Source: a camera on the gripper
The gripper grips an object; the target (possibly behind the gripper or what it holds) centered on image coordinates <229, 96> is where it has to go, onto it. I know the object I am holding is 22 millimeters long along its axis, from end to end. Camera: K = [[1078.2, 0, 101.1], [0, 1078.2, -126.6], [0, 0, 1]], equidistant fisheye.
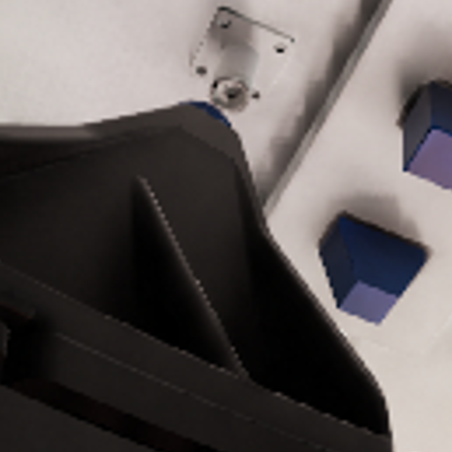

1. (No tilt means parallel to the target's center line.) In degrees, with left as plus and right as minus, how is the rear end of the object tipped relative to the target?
+11°

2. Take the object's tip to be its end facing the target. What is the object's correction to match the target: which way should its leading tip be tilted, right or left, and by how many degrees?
Left, 11 degrees

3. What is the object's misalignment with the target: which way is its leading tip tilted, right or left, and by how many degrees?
Right, 11 degrees

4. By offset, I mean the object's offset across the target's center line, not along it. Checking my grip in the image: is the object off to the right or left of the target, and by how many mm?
Left, 3.6 mm

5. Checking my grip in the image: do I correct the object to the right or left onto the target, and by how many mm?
Right, 3.6 mm
